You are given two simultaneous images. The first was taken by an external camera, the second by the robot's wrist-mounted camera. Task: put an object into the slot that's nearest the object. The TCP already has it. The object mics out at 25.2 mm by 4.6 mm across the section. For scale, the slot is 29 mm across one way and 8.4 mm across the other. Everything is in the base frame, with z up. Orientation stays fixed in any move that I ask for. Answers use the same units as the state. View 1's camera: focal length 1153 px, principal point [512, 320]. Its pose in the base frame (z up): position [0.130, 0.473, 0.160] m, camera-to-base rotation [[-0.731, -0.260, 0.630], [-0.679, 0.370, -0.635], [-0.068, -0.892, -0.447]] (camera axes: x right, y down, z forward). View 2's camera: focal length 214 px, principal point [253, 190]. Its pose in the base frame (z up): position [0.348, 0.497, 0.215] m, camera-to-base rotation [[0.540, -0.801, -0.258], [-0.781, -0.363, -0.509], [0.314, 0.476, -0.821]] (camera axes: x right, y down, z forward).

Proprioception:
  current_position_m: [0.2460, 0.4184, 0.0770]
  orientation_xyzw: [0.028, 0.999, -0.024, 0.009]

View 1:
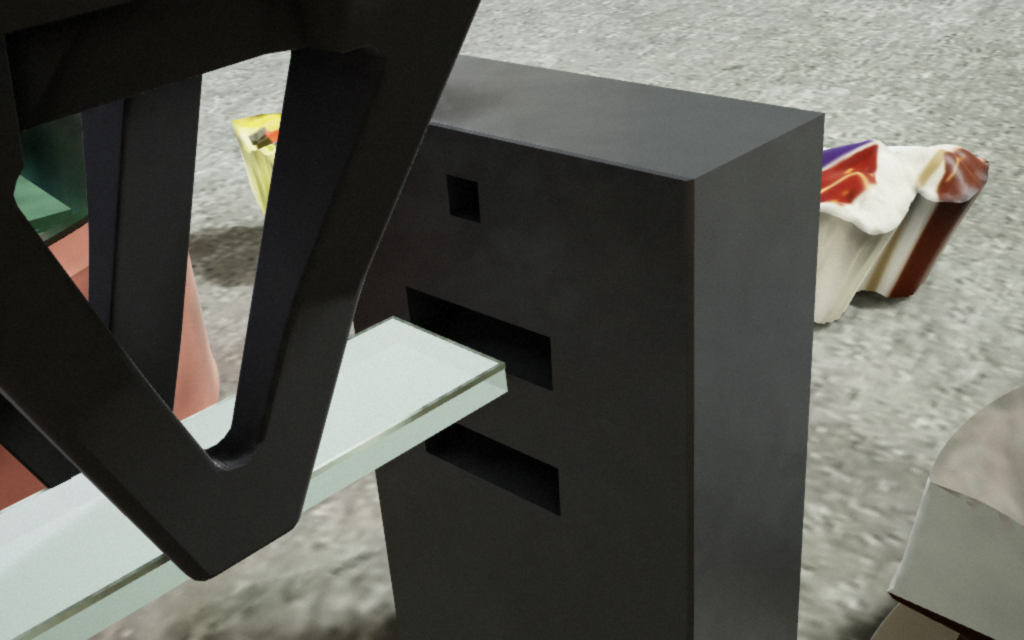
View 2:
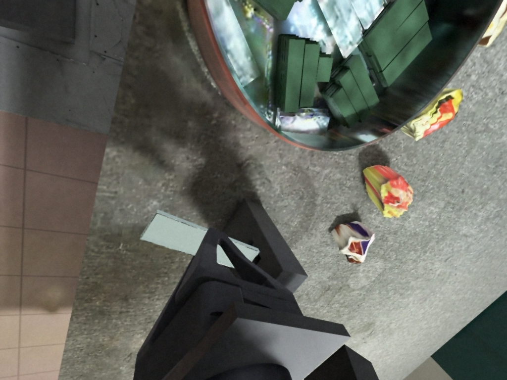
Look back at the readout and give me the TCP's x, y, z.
[0.2460, 0.4184, 0.0770]
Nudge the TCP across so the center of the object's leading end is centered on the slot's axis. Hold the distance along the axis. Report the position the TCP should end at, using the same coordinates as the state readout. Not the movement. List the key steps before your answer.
Now at [0.2460, 0.4184, 0.0770]
Move by [-0.0046, 0.0000, 0.0033]
x: 0.2460 - 0.0046 = 0.2414
y: 0.4184 + 0.0000 = 0.4184
z: 0.0770 + 0.0033 = 0.0803
Final answer: [0.2414, 0.4184, 0.0803]
